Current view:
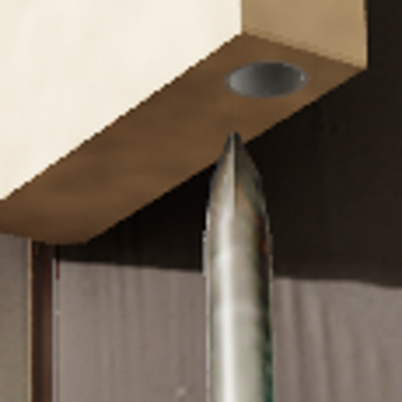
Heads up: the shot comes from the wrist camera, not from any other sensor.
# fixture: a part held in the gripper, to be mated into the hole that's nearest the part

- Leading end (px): [234, 133]
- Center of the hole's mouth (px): [266, 80]
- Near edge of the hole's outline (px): [266, 63]
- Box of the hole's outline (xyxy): [229, 63, 303, 96]
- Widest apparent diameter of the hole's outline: 74 px
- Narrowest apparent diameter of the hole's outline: 33 px
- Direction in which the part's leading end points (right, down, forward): [-0.03, -0.95, 0.30]
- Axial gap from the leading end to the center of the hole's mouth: 5.9 mm
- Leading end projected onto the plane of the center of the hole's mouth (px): [232, 73]
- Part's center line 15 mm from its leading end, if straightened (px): [239, 293]

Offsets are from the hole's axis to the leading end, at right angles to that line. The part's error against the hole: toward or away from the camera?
Toward

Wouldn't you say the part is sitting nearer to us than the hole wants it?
Yes

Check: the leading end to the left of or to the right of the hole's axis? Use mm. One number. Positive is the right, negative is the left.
-3.0
